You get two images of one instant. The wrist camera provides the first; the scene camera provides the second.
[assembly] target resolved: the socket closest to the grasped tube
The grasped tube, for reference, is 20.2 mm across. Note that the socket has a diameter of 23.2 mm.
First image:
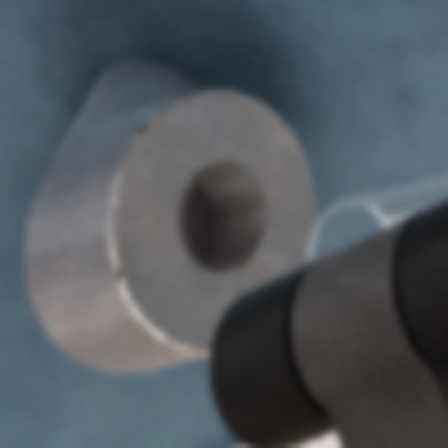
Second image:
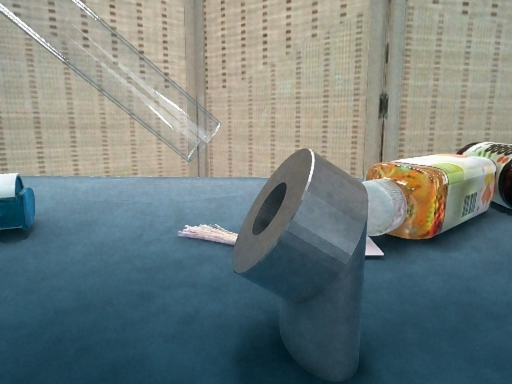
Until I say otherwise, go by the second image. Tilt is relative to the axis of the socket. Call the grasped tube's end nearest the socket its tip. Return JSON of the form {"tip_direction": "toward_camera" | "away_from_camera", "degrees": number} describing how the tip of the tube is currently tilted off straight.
{"tip_direction": "away_from_camera", "degrees": 5.8}
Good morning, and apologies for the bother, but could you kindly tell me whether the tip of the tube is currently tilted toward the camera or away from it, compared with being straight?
Away
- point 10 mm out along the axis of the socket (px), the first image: (259, 205)
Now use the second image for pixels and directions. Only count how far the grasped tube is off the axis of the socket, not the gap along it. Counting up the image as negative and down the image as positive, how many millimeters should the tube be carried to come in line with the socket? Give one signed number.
+9.0 mm
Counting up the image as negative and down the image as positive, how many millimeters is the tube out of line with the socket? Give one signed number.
-9.0 mm
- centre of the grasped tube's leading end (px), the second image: (204, 142)
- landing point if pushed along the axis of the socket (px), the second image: (274, 185)
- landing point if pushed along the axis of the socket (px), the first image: (229, 281)
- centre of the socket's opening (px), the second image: (268, 208)
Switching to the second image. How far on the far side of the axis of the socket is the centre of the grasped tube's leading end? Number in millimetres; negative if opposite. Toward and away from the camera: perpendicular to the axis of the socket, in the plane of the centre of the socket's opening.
+10.2
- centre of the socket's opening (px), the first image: (224, 214)
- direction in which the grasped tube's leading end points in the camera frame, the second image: [0.73, 0.60, 0.32]
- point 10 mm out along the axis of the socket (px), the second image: (246, 195)
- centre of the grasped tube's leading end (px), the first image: (349, 250)
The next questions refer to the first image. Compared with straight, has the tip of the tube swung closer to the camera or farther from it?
farther
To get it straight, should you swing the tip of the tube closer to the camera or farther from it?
closer
